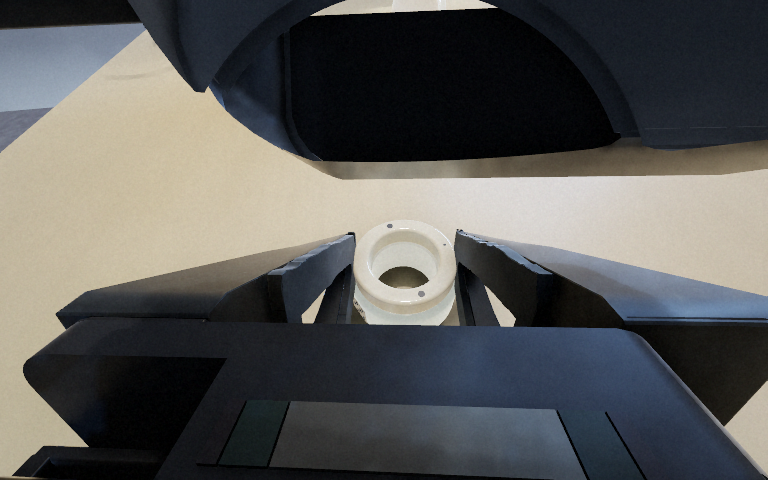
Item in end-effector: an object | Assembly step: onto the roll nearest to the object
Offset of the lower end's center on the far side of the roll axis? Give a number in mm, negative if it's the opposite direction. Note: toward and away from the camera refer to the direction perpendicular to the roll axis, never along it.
-1.8
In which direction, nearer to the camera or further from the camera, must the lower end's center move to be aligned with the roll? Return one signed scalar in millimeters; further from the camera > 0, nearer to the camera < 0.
1.8
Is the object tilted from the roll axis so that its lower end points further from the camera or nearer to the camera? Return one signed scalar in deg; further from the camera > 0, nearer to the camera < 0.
0
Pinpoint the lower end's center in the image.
x=404, y=269
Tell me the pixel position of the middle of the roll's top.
x=404, y=269
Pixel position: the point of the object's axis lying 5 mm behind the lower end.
x=404, y=261
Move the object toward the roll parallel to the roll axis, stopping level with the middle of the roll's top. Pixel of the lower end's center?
x=404, y=273
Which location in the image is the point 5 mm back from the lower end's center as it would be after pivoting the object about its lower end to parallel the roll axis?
x=404, y=261
